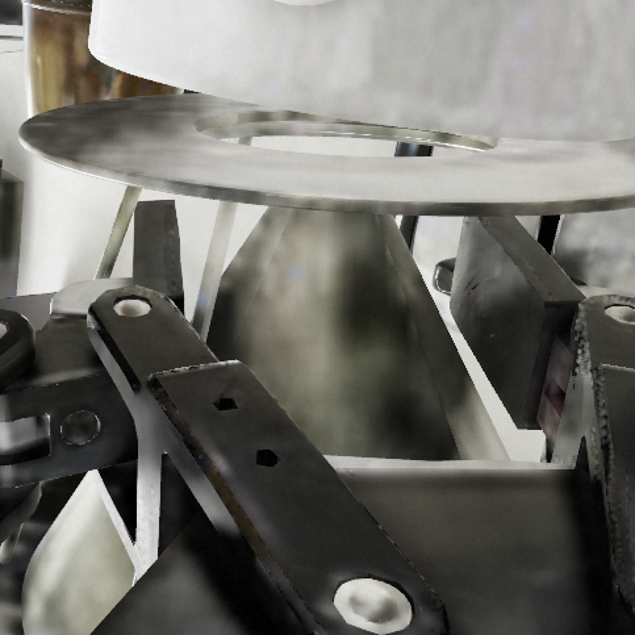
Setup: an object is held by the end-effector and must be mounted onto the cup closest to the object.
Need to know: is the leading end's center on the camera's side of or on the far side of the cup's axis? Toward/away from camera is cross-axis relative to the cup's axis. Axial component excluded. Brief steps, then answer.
Leading end at [343, 129], cup at [353, 83]
Gap along the axis ≈ 8.0 mm
Pushed straight on, it lands at [352, 78]
Its miss has a component of 4.6 px away from the camera
Scale that way ≈ 0.7 px/mm
Offset = 4.6 / 0.7 = 6.6 mm
Answer: far side

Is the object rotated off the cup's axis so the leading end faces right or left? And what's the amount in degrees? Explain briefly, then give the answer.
Leading end at [343, 129]
50 mm back along its center line: [320, 423]
If it were straight, that would be at [290, 417]
The difference has a component of 30.7 px right
At about 6.02 px/mm, that's 30.7 / 6.02 = 5.1 mm
Its back end leans asin(5.1 / 50) = 6° that way, so its leading end points left
Answer: left, 6 deg

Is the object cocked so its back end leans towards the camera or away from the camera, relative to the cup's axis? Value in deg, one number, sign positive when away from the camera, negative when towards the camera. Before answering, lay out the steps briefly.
Leading end at [343, 129]
50 mm back along its center line: [320, 423]
If it were straight, that would be at [290, 417]
The difference has a component of 0.9 px towards the camera
At about 2.61 px/mm, that's 0.9 / 2.61 = 0.3 mm
Its back end leans asin(0.3 / 50) = 0° that way
Answer: 0
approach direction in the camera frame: [0.11, -0.95, -0.29]
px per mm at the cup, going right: 7.0
